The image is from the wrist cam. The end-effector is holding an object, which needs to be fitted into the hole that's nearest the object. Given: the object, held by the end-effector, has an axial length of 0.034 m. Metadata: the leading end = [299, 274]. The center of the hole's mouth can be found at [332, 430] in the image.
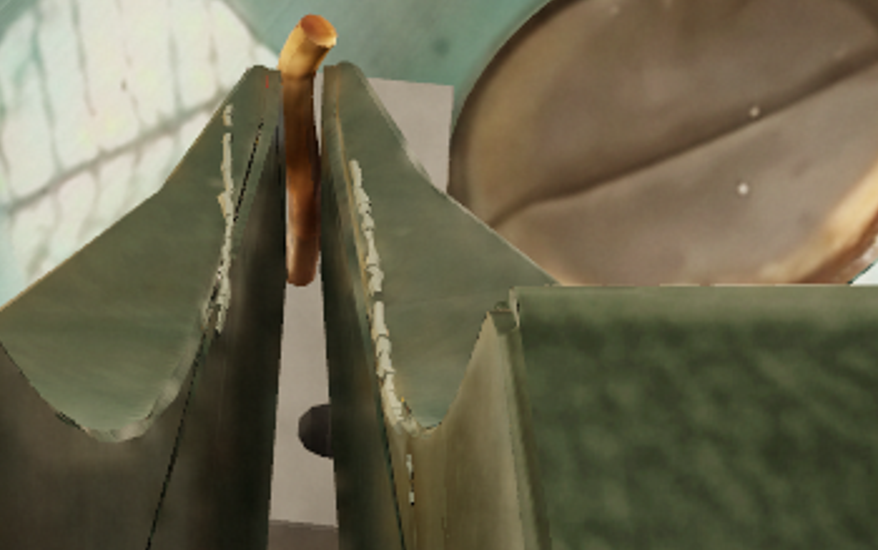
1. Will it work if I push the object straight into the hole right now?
Not yet. Shift the object 4.2 mm to the right and 2.6 mm nearer to the camera. Then guide it straight in.
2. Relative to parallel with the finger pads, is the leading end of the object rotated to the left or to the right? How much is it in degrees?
Left, 1 degree
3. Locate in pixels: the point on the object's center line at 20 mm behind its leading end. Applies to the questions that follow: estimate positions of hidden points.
[299, 134]
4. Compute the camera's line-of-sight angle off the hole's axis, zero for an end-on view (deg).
34 degrees
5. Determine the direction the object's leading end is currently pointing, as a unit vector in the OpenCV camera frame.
[-0.02, 0.76, 0.64]
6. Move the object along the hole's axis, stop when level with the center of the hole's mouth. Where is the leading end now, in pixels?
[295, 408]
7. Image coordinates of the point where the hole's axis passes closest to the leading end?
[340, 297]
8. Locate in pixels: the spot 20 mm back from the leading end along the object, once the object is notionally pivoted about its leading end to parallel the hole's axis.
[303, 136]
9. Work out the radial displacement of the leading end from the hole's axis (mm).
4.9 mm
